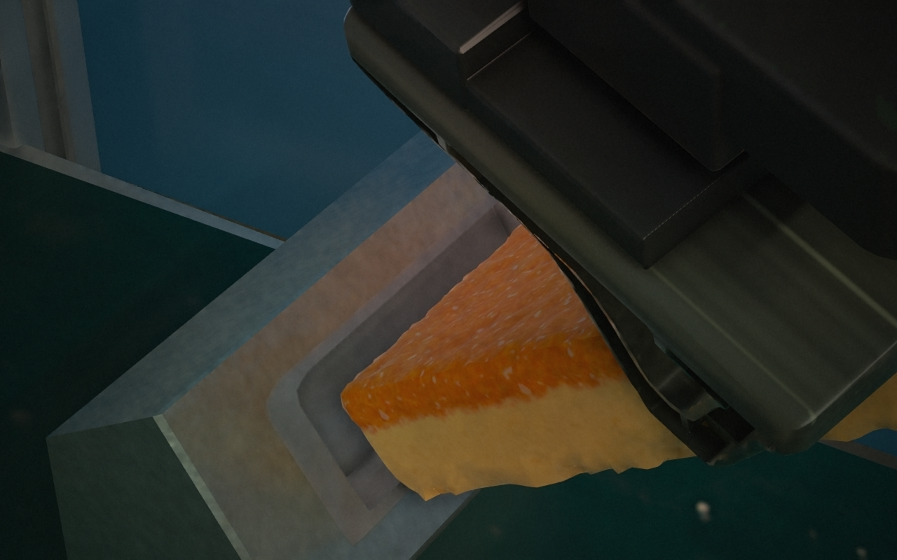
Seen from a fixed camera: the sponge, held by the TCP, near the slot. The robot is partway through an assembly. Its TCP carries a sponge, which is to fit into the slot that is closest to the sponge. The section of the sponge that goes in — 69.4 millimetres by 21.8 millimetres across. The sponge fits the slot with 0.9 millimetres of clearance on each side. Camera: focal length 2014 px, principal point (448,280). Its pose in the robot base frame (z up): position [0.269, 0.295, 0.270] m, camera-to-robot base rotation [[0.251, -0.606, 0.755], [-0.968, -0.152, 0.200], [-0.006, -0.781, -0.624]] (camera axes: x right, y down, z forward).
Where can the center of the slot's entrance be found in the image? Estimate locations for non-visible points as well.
(460,326)
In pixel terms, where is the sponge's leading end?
(503,322)
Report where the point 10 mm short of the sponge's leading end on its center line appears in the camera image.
(541,313)
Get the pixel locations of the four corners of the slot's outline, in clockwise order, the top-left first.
(289,387), (542,160), (605,275), (366,516)
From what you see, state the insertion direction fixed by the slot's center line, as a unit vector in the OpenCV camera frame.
[-0.68, 0.16, 0.72]
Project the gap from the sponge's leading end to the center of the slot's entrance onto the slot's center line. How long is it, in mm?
5.9 mm
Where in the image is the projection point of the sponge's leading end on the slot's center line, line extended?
(485,321)
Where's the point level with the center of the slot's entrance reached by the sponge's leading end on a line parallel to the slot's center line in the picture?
(478,328)
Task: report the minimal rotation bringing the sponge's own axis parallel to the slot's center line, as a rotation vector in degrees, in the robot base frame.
[6, 2, 6]
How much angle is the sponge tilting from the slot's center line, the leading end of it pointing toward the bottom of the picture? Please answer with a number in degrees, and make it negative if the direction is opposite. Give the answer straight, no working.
1
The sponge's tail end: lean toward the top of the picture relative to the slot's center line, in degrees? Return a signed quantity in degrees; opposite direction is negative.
1
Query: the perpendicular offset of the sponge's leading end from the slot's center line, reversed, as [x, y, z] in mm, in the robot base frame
[-2.7, 2.4, 1.9]
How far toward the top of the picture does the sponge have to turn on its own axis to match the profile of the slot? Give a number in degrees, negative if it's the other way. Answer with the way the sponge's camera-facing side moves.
2
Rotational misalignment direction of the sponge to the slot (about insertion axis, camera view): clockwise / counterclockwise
counterclockwise
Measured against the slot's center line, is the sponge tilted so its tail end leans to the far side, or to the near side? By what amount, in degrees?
8 degrees to the near side
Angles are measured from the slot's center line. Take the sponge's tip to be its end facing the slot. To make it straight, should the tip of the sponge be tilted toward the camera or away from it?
The tip should be tilted 8° toward the camera.
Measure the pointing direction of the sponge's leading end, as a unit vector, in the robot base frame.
[0.36, 0.69, -0.63]
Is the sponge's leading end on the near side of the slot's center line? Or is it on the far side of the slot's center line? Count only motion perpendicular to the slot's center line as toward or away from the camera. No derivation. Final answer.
far side
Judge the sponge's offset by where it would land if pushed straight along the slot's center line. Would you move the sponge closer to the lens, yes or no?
Yes
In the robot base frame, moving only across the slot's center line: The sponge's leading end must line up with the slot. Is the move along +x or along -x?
-x
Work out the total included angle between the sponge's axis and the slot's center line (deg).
8
